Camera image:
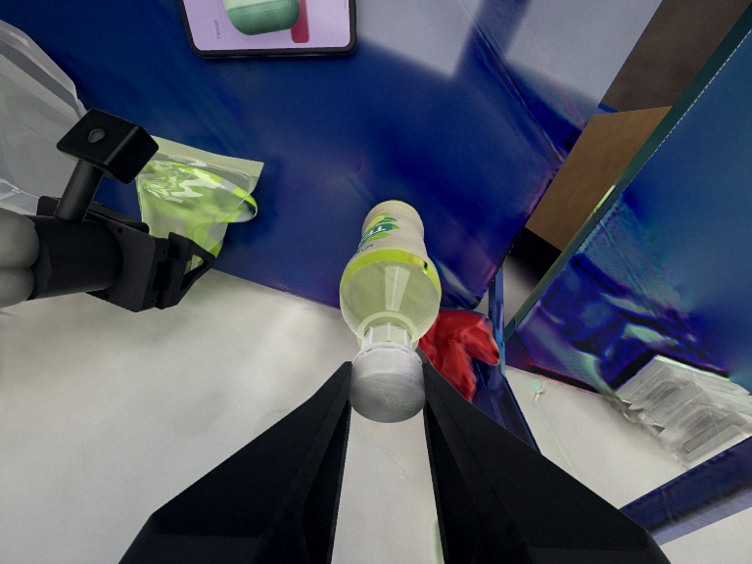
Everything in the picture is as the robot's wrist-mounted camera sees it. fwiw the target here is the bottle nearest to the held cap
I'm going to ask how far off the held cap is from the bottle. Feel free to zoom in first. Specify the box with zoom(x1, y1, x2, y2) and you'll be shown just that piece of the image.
zoom(300, 300, 420, 420)
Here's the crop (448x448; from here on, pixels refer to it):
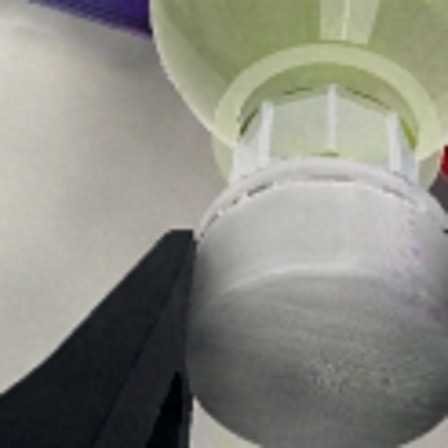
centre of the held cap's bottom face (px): [326, 256]
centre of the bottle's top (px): [324, 218]
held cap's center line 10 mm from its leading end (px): [325, 326]
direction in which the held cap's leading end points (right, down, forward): [0.05, -0.48, 0.88]
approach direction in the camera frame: [0.05, -0.47, 0.88]
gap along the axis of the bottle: 8.1 mm
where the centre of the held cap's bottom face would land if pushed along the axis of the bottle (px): [327, 207]
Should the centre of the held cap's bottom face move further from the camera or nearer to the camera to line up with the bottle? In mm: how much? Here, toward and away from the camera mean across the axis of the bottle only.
1.9 mm further
